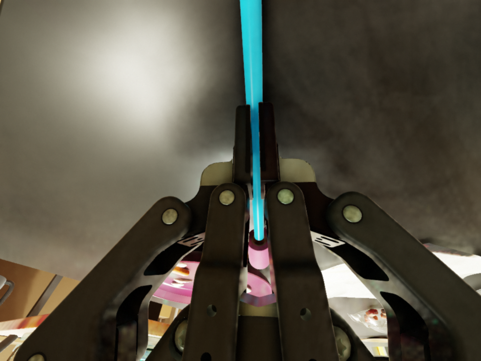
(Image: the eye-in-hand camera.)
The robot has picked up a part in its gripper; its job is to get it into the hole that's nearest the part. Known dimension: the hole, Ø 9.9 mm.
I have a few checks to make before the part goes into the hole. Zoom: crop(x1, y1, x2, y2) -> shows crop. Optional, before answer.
crop(210, 160, 310, 260)
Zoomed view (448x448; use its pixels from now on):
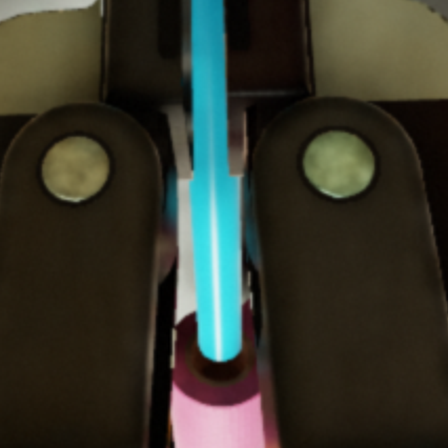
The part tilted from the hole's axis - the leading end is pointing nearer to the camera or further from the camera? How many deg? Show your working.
If it were straight, the part would be seen about 29° from end-on
It's seen about 35° from end-on
Its back end leans 35 - 29 = 6° further from the camera, so its leading end points nearer to the camera
Answer: 6° nearer
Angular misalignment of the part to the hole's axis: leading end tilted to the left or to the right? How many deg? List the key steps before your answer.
Leading end at (220, 344)
50 mm back along its center line: (212, 116)
If it were straight, that would be at (214, 147)
The difference has a component of 1.1 px to the left
At about 7.75 px/mm, that's 1.1 / 7.75 = 0.1 mm
Its back end leans asin(0.1 / 50) = 0° that way
Answer: 0°
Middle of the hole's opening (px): (219, 354)
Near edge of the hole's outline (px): (220, 381)
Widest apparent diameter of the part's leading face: 43 px
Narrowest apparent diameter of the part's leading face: 36 px
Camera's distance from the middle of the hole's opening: 15.4 cm
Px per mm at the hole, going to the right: 5.9
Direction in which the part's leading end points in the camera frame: [0.08, 0.78, 0.62]
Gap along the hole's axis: 3.7 mm
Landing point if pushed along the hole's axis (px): (220, 354)
